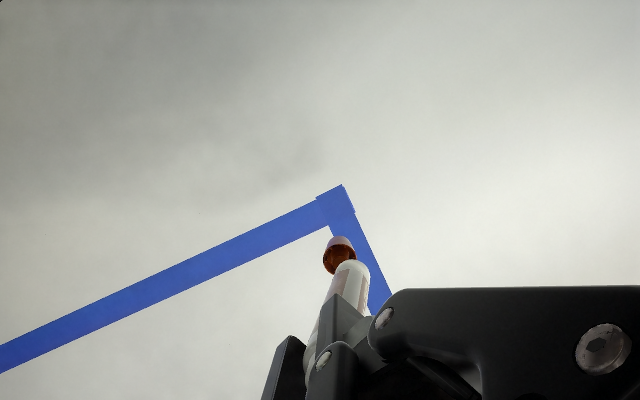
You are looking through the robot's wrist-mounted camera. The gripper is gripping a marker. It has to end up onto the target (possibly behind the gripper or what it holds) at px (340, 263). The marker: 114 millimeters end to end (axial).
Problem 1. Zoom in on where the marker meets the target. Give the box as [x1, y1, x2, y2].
[290, 220, 390, 320]
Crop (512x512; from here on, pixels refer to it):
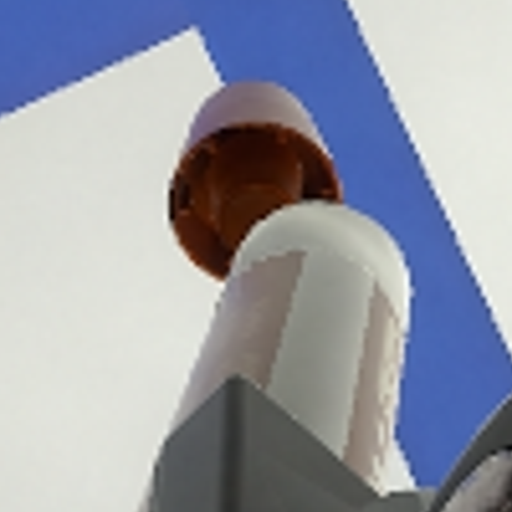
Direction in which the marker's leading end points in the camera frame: [0.15, -0.12, 0.98]
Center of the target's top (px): (256, 223)
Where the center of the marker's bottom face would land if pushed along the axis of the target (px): (312, 226)
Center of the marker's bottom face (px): (320, 288)

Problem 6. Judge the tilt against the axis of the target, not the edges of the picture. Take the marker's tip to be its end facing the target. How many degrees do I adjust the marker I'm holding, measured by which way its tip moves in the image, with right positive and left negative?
-6°

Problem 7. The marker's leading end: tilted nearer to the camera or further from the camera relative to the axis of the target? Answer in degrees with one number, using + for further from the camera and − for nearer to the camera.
6

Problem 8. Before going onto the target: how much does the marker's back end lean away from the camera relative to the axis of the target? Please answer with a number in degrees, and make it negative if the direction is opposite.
-6

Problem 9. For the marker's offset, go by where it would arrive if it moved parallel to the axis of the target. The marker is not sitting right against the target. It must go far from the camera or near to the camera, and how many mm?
Near to the camera, by 0.9 mm.

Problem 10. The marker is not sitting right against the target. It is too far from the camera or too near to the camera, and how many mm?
Too far from the camera, by 0.9 mm.

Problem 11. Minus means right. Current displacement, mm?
-5.9 mm

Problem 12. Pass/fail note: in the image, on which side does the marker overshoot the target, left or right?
Right
